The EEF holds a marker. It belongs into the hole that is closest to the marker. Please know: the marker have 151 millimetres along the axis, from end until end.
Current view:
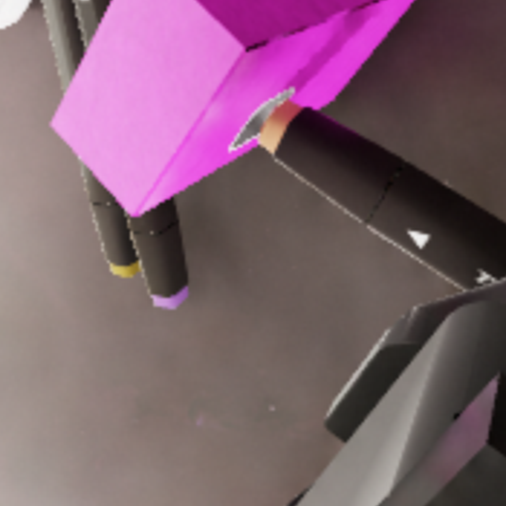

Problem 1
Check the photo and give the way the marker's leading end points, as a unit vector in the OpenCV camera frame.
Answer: [-0.82, -0.52, 0.23]
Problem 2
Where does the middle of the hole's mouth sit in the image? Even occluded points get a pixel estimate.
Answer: [262, 119]
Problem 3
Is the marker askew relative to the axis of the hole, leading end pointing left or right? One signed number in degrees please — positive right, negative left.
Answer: -12
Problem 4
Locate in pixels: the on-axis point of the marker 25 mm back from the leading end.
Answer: [365, 179]
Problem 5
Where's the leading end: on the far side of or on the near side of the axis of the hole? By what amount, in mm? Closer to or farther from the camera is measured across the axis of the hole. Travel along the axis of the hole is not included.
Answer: Can't tell exactly from this view: somewhere between 9.0 mm to the near side and 5.0 mm to the far side. A closer look or another angle would help.
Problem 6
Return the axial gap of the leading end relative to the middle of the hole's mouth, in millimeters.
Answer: 1.8
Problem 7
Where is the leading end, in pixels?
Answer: [271, 119]
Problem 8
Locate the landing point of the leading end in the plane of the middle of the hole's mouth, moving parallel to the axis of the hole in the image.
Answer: [265, 113]
